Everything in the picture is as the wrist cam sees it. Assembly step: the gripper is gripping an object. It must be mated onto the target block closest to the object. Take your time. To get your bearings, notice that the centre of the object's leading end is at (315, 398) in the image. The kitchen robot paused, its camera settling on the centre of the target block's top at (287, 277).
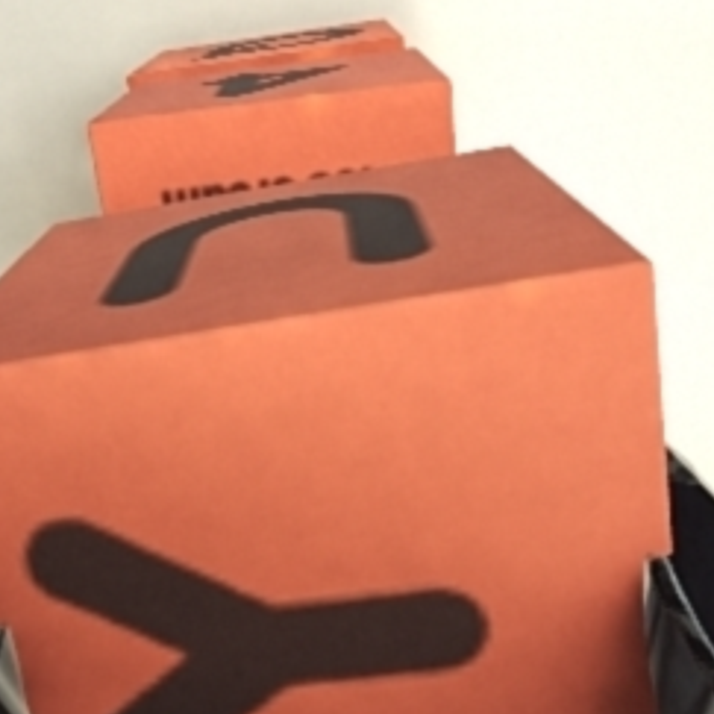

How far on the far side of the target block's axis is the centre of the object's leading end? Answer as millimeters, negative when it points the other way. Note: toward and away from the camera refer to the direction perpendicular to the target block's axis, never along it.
4
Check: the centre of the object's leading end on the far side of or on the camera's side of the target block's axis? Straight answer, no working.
Far side
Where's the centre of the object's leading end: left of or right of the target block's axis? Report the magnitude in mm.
4 mm right
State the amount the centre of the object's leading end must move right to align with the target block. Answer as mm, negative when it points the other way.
-4
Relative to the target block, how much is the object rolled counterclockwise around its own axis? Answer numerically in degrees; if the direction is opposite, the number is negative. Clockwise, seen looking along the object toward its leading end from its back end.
3
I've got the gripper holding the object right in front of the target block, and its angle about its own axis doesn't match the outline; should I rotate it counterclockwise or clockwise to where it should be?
Rotate it 3° clockwise.
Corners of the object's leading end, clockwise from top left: (52, 223), (512, 143), (555, 559), (148, 614)
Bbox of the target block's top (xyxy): [83, 75, 474, 452]
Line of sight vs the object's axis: 21°
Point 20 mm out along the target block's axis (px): (284, 322)
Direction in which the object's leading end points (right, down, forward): [0.05, -0.34, 0.94]
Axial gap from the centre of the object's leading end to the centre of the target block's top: 35 mm
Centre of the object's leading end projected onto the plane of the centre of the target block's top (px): (313, 305)
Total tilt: 1°
